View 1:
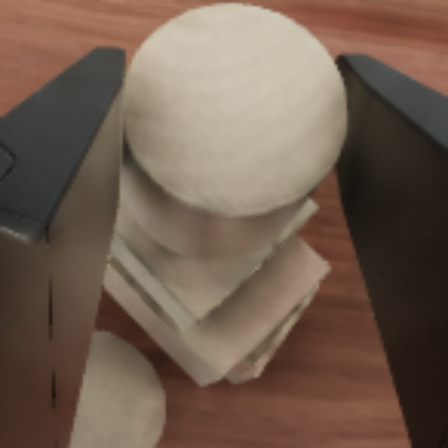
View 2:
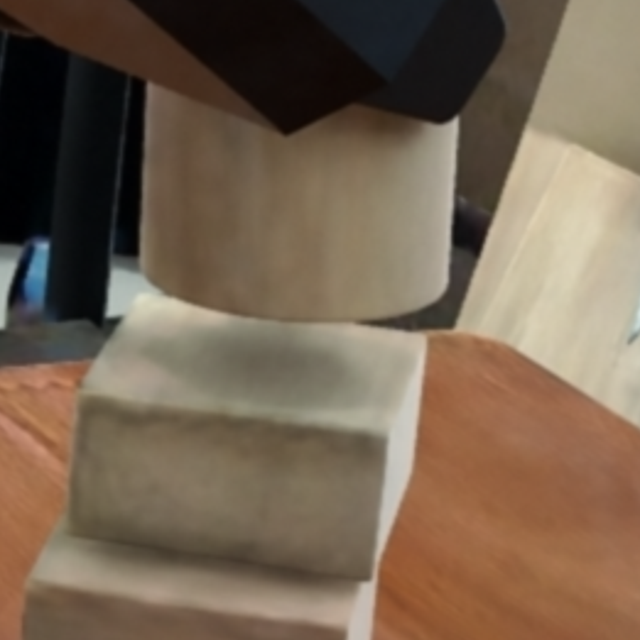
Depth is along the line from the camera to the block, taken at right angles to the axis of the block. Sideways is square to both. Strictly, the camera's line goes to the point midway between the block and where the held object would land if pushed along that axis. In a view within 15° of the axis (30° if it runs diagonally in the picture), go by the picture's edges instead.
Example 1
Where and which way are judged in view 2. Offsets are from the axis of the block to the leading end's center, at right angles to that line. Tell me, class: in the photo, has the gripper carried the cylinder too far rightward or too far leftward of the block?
It has carried it too far rightward.
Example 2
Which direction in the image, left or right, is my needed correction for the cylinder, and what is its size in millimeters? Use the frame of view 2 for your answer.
Left, 3 mm
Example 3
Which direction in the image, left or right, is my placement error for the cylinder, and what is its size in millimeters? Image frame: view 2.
Right, 3 mm
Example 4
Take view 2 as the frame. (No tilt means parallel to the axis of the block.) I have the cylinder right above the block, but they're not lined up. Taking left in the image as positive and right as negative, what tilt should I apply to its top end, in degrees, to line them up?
-2°
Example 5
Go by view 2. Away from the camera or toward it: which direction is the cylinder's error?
Away from the camera.
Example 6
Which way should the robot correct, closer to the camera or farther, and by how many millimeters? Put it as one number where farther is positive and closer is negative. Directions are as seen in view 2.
-1 mm
